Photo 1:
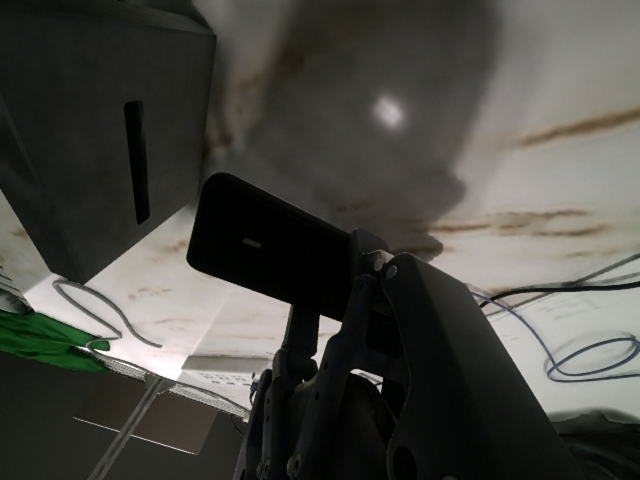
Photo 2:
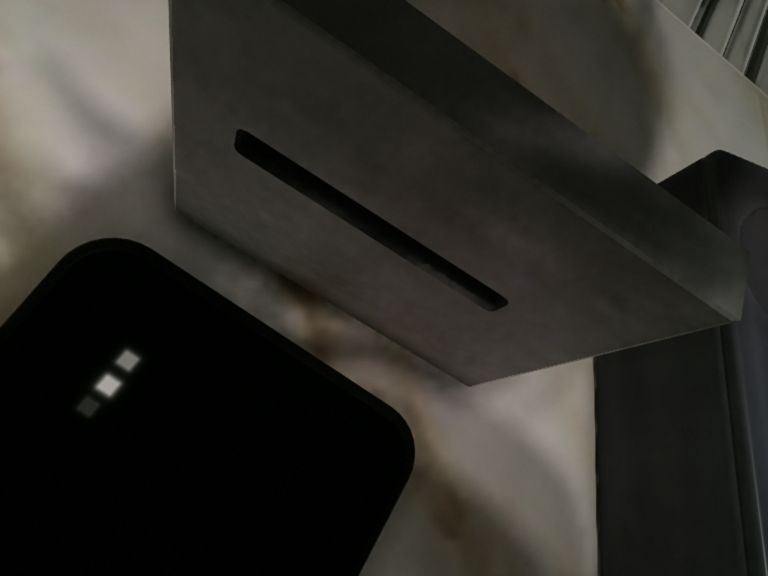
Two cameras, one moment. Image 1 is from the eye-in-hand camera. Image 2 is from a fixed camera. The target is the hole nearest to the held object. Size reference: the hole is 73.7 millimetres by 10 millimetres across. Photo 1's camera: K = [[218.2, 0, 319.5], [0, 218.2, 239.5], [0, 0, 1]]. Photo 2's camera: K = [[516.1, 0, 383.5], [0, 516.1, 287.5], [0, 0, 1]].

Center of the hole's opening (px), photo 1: [139, 173]
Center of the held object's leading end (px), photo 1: [195, 222]
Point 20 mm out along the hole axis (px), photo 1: [177, 192]
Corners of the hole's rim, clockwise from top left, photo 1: [123, 103], [143, 99], [149, 217], [137, 226]
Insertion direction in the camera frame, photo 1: [-0.87, -0.46, -0.17]
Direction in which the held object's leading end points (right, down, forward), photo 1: [-0.87, -0.41, -0.29]
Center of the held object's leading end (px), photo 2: [276, 333]
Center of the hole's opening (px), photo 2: [374, 227]
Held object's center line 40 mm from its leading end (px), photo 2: [139, 535]
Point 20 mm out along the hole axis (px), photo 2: [335, 296]
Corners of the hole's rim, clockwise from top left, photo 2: [237, 125], [512, 302], [490, 313], [233, 150]
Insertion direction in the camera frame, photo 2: [0.42, -0.80, 0.43]
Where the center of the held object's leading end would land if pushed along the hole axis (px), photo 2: [358, 196]
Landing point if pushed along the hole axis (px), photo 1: [129, 190]
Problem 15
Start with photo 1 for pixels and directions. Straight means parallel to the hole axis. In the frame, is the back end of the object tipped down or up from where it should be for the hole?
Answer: up
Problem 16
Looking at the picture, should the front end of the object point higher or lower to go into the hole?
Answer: higher
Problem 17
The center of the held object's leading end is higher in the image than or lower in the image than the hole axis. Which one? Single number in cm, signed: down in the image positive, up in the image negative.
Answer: 1.0
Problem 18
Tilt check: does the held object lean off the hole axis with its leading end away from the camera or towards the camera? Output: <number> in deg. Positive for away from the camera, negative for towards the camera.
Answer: -7
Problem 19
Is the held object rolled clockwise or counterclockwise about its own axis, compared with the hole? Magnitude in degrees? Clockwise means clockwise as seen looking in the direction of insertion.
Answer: Clockwise, 3°
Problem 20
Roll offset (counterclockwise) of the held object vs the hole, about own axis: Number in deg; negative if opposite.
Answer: -3
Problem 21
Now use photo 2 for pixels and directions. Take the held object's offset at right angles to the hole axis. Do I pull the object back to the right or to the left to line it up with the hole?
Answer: right
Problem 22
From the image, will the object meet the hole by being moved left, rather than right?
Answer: No
